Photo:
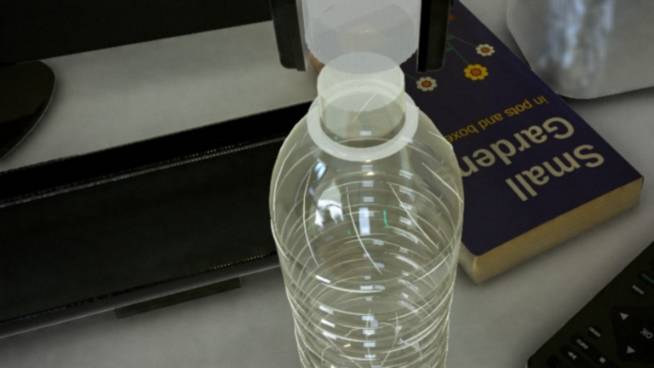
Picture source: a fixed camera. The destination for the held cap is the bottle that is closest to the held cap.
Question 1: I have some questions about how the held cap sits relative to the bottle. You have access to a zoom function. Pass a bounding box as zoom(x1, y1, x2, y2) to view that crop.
zoom(270, 0, 500, 230)
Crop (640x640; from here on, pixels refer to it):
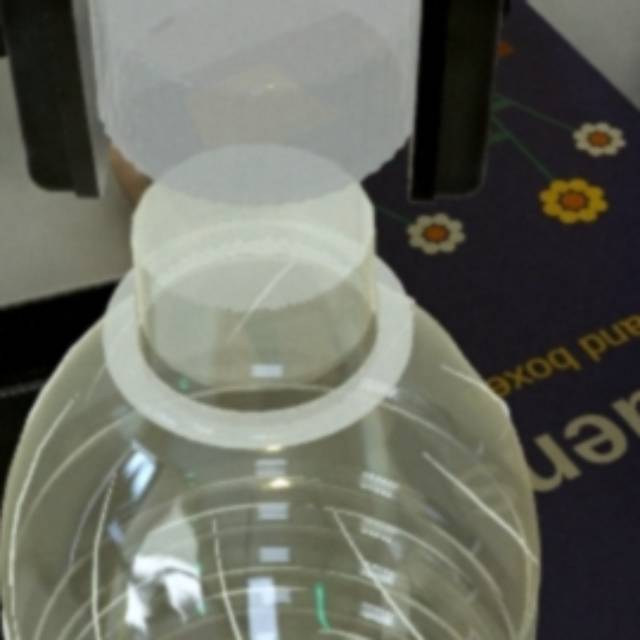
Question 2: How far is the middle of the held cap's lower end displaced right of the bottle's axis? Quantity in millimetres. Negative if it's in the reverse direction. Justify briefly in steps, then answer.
Lower end at (259, 88), bottle at (252, 223)
Gap along the axis ≈ 20.8 mm
Pushed straight on, it lands at (266, 258)
Its miss has a component of 12.5 px right
Scale that way ≈ 10.3 px/mm
Offset = 12.5 / 10.3 = 1.2 mm
So: 1.2
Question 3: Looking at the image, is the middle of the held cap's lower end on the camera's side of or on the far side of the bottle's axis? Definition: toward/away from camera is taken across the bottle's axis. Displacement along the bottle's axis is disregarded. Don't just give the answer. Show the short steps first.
Lower end at (259, 88), bottle at (252, 223)
Gap along the axis ≈ 20.8 mm
Pushed straight on, it lands at (266, 258)
Its miss has a component of 35.1 px towards the camera
Scale that way ≈ 7.13 px/mm
Offset = 35.1 / 7.13 = 4.9 mm
So: camera's side
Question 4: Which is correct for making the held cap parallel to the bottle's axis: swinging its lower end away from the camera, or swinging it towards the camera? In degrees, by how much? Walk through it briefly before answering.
If it were straight, the held cap would be seen about 51° from end-on
It's seen about 47° from end-on
Its tail end leans 51 - 47 = 4° towards the camera, so its lower end points away from the camera
So: towards, 4°
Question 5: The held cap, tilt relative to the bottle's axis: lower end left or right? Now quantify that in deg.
left, 1°
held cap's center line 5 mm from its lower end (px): (259, 46)
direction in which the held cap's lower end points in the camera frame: [0.05, 0.58, 0.81]
